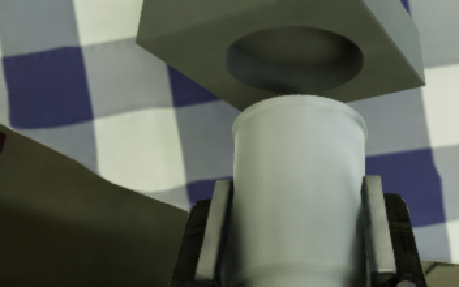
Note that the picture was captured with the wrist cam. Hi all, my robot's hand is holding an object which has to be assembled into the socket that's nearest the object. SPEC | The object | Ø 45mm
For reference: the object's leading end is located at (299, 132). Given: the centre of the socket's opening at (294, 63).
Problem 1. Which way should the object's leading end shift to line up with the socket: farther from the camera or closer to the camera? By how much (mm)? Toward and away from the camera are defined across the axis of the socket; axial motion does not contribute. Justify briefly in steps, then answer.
Leading end at (299, 132), socket at (294, 63)
Gap along the axis ≈ 22.4 mm
Pushed straight in, it lands at (299, 73)
Its miss has a component of 9.9 px farther from the camera
Scale that way ≈ 1.34 px/mm
Offset = 9.9 / 1.34 = 7.4 mm
=> closer, 7.4 mm
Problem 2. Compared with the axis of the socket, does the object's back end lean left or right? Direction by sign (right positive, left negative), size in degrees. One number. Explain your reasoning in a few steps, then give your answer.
Leading end at (299, 132)
30 mm back along its center line: (299, 220)
If it were straight, that would be at (299, 225)
The difference has a component of 0.5 px left
At about 3.3 px/mm, that's 0.5 / 3.3 = 0.2 mm
Its back end leans asin(0.2 / 30) = 0° that way
=> 0
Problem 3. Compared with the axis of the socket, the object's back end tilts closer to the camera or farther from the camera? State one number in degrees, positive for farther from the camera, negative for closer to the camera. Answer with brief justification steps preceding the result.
If it were straight, the object would be seen about 69° from end-on
It's seen about 59° from end-on
Its back end leans 69 - 59 = 10° closer to the camera, so its leading end points farther from the camera
=> -10
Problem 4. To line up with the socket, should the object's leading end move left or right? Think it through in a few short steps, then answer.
Leading end at (299, 132), socket at (294, 63)
Gap along the axis ≈ 22.4 mm
Pushed straight in, it lands at (299, 73)
Its miss has a component of 5.8 px right
Scale that way ≈ 2.84 px/mm
Offset = 5.8 / 2.84 = 2.0 mm
=> left
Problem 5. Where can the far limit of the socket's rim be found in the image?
(294, 93)
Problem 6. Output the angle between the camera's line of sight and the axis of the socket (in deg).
61 deg
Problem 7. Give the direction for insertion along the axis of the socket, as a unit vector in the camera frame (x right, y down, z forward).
[-0.01, -0.84, 0.54]
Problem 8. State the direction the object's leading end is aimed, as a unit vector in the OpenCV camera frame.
[-0.01, -0.74, 0.67]
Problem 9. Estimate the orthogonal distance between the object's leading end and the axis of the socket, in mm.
7.7 mm
